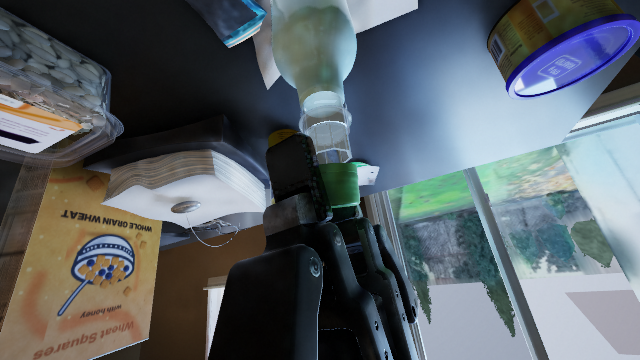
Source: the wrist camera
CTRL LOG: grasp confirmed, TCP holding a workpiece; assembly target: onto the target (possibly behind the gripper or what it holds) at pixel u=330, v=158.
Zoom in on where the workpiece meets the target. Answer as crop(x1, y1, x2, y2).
crop(290, 130, 390, 230)
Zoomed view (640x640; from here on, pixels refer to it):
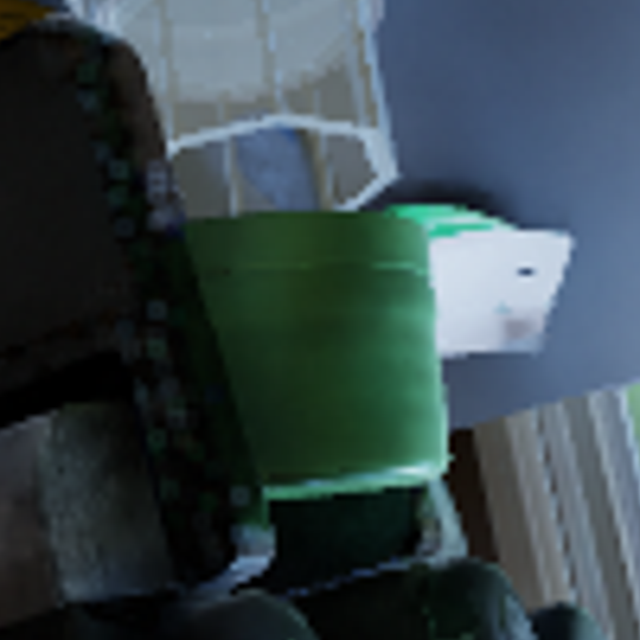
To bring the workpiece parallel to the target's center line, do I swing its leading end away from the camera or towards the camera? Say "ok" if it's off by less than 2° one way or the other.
away
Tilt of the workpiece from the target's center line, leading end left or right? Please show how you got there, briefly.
Leading end at (245, 252)
10 mm back along its center line: (259, 390)
If it were straight, that would be at (264, 383)
The difference has a component of 5.9 px left
At about 14.33 px/mm, that's 5.9 / 14.33 = 0.4 mm
Its back end leans asin(0.4 / 10) = 2° that way, so its leading end points right
=> right
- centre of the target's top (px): (259, 184)
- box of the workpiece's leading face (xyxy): [65, 207, 427, 287]
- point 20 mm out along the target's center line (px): (298, 446)
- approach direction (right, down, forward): [-0.11, -0.93, 0.36]
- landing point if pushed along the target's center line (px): (236, 185)
